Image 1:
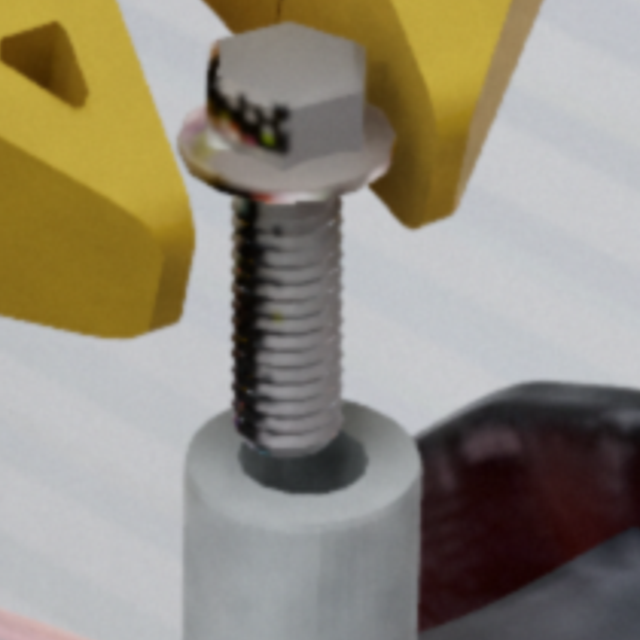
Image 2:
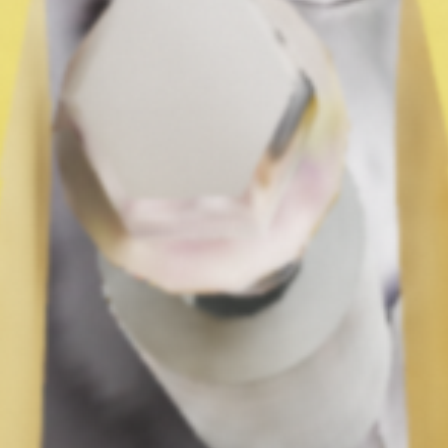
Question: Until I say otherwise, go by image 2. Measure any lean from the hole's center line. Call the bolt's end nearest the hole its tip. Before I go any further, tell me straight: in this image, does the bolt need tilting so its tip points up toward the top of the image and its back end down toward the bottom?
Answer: No

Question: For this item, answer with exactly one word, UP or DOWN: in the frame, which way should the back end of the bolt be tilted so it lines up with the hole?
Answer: UP

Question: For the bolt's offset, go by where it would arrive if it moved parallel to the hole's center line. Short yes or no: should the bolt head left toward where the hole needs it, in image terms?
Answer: Yes

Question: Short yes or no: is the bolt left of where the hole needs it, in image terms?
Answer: No

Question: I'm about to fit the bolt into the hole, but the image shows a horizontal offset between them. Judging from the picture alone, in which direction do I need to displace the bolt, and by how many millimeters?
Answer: Left, 1 mm.
